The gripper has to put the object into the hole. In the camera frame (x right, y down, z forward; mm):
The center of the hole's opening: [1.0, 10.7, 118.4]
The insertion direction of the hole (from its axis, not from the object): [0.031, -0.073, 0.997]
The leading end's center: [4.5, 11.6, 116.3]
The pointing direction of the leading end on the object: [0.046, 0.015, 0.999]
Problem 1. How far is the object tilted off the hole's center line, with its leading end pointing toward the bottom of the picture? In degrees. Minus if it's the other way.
5

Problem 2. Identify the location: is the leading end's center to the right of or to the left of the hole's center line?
right

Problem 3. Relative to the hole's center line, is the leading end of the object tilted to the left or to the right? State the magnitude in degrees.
1° right

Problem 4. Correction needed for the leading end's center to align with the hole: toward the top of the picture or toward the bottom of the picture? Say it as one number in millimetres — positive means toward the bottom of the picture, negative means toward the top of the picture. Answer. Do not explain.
-0.8
